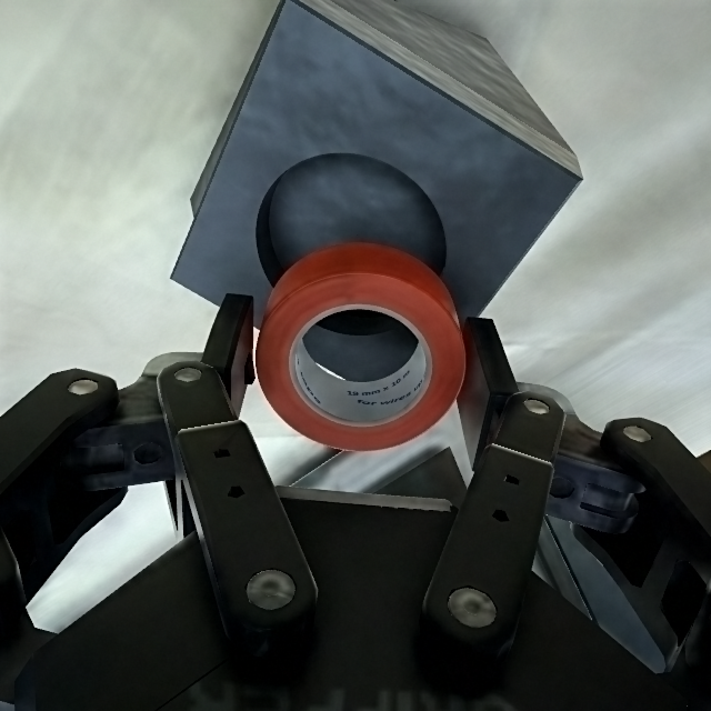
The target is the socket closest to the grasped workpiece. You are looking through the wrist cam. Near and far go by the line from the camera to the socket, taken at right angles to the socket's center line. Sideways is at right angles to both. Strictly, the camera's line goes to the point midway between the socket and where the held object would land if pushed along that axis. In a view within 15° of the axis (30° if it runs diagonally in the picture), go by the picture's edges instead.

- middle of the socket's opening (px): (348, 249)
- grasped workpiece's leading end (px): (360, 330)
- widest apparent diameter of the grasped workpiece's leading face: 192 px
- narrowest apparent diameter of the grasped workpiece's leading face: 167 px
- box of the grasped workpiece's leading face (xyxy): [265, 241, 456, 410]
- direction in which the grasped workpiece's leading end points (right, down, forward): [0.01, -0.50, 0.87]
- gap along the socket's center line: 12.5 mm
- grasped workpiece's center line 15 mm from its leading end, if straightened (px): (348, 358)
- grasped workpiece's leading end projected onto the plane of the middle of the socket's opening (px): (369, 310)
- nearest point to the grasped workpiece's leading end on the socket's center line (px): (338, 267)
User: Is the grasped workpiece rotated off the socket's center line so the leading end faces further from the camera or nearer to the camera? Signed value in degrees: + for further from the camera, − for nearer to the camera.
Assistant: 6
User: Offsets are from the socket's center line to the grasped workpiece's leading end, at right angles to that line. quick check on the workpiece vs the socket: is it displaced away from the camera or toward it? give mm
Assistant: away from the camera, 14.2 mm
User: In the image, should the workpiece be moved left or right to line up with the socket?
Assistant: Left
